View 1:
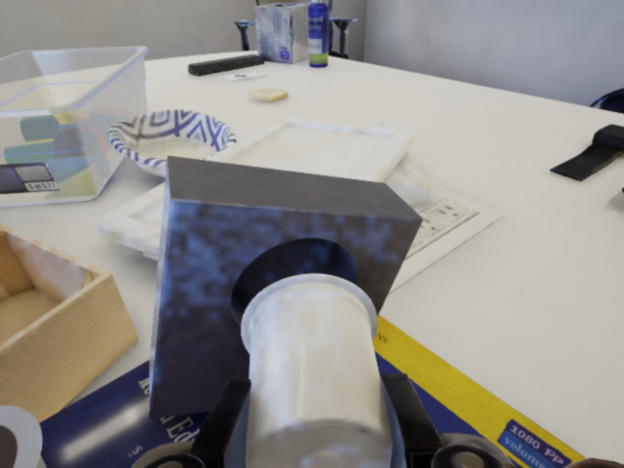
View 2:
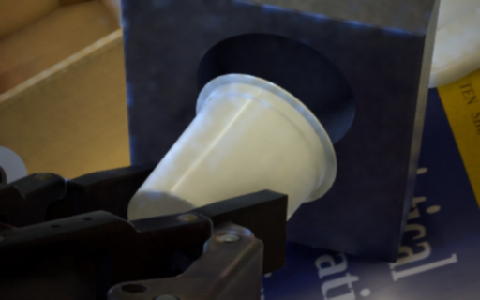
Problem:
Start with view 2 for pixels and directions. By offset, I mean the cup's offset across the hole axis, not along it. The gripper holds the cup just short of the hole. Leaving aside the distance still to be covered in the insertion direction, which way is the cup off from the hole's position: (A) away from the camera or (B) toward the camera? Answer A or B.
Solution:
A
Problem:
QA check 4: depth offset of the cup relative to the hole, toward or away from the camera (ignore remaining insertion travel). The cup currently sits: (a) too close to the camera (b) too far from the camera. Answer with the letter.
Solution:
b
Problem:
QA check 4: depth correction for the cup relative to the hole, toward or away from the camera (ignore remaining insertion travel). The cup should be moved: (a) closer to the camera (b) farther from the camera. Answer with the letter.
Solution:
a
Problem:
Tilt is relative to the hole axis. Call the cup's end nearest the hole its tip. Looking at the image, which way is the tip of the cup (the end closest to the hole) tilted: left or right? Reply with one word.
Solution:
right
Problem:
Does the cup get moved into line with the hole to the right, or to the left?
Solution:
left
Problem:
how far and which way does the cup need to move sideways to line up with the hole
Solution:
1.8 mm left
